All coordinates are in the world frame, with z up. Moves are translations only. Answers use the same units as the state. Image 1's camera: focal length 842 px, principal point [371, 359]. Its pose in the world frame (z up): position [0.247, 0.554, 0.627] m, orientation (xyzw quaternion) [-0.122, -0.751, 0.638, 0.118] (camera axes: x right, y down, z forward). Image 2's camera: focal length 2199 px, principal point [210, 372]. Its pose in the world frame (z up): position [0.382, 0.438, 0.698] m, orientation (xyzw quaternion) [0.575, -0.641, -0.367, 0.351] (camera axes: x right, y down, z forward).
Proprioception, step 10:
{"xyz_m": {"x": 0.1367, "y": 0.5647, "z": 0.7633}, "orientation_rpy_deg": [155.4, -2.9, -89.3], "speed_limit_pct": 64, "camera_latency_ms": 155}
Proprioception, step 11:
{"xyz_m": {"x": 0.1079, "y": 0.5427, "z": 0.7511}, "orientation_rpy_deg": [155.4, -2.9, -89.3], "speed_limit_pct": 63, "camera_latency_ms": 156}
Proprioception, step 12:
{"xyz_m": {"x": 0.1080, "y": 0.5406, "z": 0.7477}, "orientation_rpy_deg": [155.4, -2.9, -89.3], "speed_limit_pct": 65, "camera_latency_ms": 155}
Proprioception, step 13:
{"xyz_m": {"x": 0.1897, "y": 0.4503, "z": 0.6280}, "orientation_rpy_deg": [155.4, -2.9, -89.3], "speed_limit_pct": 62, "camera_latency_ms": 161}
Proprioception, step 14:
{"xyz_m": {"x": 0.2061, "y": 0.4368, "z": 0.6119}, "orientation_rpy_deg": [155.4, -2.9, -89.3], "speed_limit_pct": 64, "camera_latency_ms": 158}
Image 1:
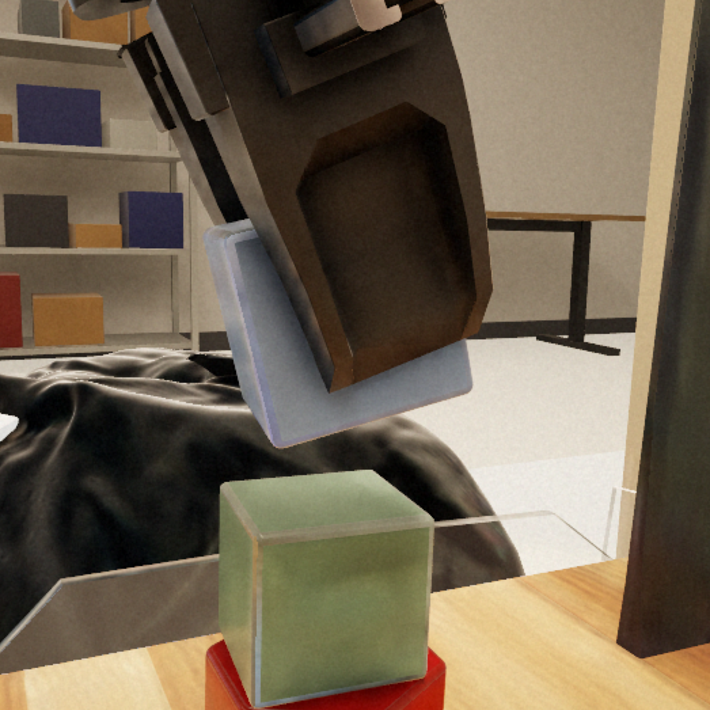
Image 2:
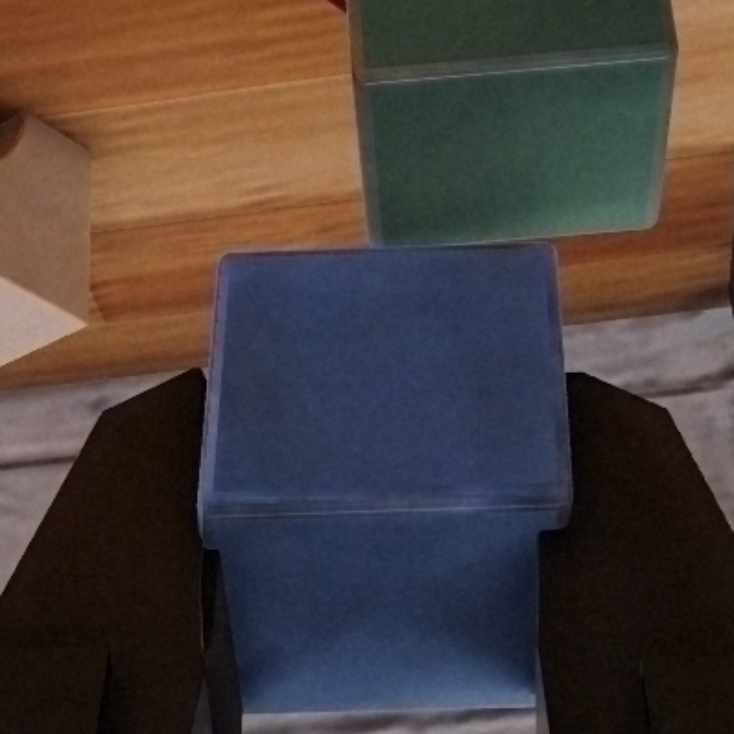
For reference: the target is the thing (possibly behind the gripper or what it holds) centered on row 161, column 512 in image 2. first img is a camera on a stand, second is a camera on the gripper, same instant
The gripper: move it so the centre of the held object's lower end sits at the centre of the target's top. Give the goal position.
{"x": 0.2067, "y": 0.4233, "z": 0.5922}
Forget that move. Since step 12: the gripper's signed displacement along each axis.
{"x": 0.0981, "y": -0.1038, "z": -0.1358}
